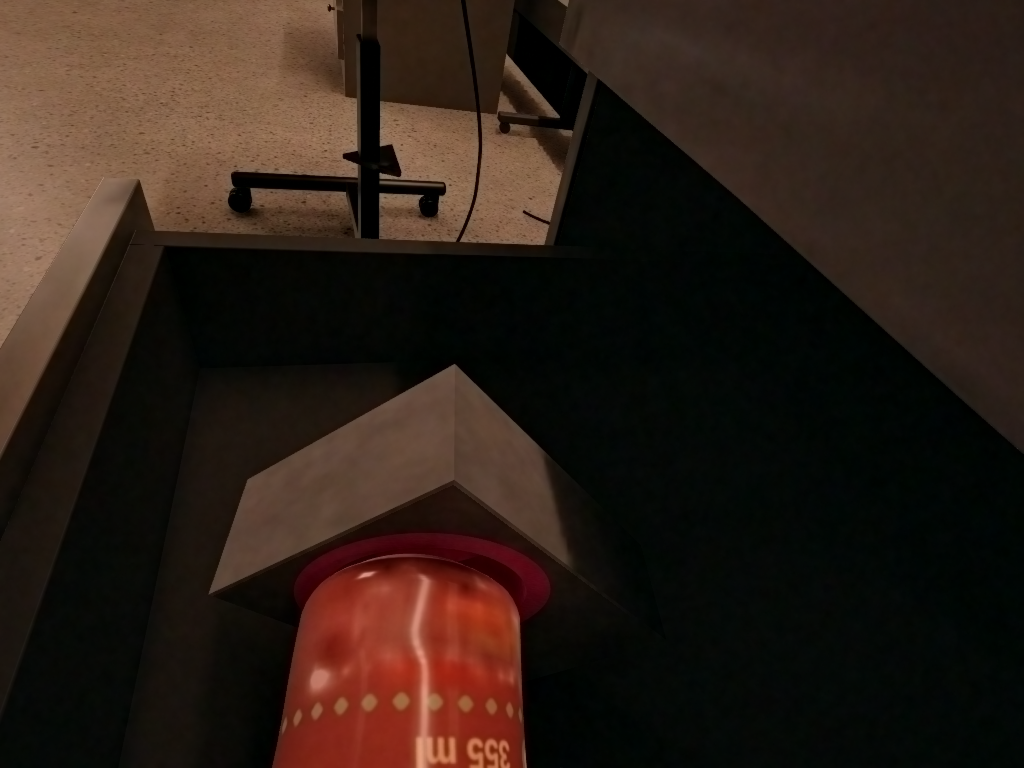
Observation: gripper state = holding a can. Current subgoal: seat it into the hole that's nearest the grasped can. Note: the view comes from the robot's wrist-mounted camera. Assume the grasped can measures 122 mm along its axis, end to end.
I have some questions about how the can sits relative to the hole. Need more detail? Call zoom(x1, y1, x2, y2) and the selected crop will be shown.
zoom(240, 348, 660, 768)
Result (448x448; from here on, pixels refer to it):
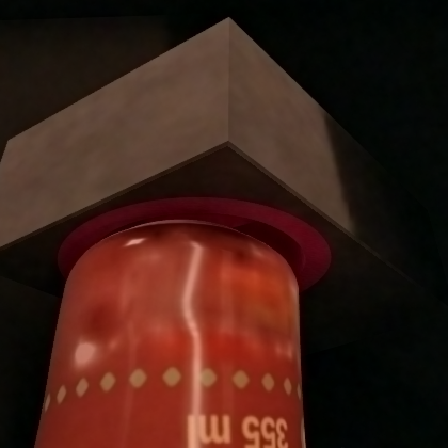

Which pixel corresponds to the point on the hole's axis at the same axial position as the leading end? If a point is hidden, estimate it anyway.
[199, 266]

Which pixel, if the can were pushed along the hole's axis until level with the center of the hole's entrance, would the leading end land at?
[187, 257]

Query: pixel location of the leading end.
[187, 258]

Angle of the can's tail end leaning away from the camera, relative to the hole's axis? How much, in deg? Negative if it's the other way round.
0

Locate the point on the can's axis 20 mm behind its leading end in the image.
[183, 328]

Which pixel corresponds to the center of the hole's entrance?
[199, 266]

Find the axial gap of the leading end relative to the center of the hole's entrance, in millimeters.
0

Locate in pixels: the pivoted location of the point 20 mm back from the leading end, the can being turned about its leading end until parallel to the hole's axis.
[183, 328]

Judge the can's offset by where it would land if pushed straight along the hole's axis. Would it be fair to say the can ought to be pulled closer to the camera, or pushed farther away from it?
pushed

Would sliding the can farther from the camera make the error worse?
No

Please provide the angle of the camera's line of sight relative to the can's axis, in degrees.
65
